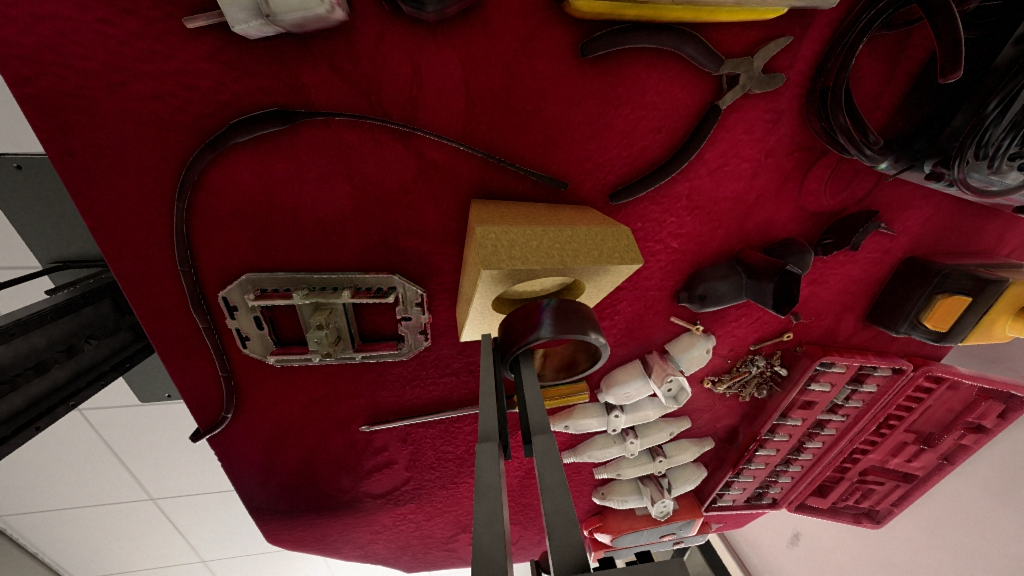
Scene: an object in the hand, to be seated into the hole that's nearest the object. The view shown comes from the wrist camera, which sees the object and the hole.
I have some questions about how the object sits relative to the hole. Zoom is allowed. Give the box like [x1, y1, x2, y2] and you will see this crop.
[440, 210, 630, 400]
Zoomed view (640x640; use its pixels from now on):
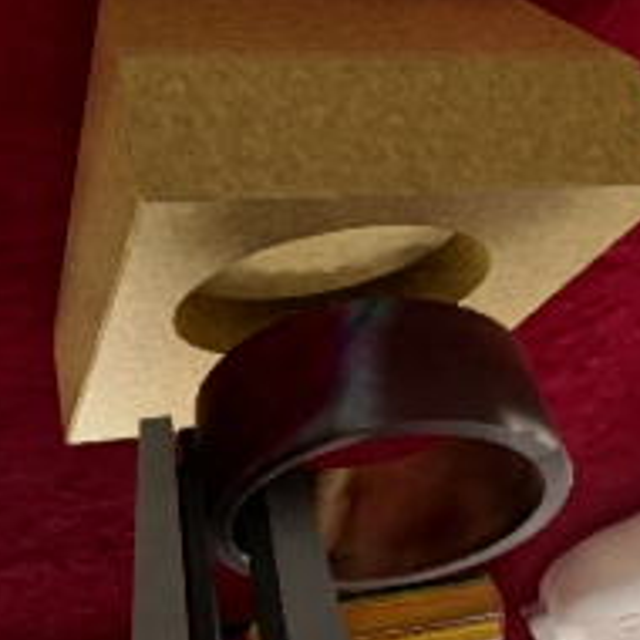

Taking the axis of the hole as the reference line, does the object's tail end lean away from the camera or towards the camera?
towards

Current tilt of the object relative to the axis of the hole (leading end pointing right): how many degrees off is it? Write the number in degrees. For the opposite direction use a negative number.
+0.4

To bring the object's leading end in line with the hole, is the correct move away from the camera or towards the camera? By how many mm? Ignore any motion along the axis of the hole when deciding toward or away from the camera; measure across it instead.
4.7 mm away

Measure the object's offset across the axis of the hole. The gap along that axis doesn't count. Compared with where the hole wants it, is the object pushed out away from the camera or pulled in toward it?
Pulled in
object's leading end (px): [362, 399]
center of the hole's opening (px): [333, 299]
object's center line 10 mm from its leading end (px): [377, 465]
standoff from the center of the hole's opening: 16.7 mm
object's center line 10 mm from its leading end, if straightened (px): [380, 473]
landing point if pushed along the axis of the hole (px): [334, 286]
